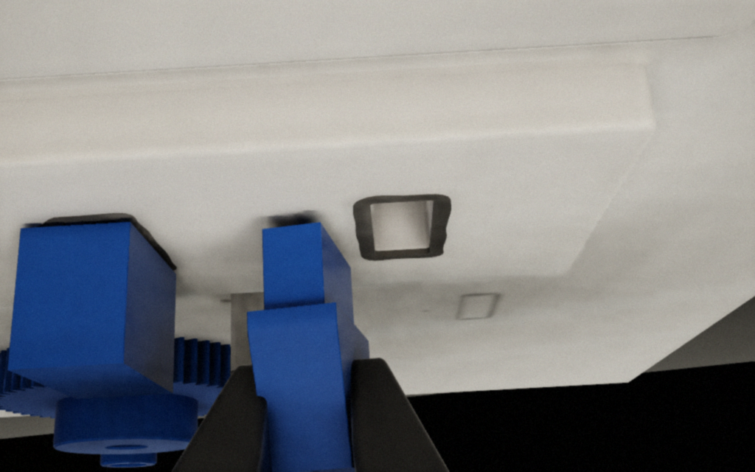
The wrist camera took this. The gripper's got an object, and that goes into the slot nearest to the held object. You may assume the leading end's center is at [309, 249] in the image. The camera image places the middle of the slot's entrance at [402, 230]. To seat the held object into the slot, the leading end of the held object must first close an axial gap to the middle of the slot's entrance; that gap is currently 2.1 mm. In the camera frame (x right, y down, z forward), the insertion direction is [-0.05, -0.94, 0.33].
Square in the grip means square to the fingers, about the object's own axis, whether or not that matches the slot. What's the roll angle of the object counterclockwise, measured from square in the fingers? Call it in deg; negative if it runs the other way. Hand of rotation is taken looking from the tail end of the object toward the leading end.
8.6

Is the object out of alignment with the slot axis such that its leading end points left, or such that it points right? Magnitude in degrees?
1.0 degrees left

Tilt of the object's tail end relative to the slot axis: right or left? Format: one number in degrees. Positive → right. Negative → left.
1.0

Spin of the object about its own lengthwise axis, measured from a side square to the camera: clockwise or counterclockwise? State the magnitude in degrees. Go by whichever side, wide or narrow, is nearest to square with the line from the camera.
12.4 degrees counterclockwise

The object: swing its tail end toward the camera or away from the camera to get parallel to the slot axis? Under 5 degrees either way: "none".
none

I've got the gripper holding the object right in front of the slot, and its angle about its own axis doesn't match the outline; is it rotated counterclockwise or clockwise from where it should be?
It's rotated 7.4° counterclockwise from where it should be.

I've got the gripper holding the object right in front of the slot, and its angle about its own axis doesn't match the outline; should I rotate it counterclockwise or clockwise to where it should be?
Rotate it 7.4° clockwise.

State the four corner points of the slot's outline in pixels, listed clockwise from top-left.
[369, 203], [435, 199], [430, 253], [374, 256]

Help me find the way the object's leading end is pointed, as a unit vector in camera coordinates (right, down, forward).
[-0.07, -0.94, 0.32]

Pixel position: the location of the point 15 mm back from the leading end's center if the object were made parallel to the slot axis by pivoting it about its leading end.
[312, 371]

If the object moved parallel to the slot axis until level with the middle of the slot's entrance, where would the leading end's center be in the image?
[309, 233]

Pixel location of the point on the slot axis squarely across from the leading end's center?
[403, 246]
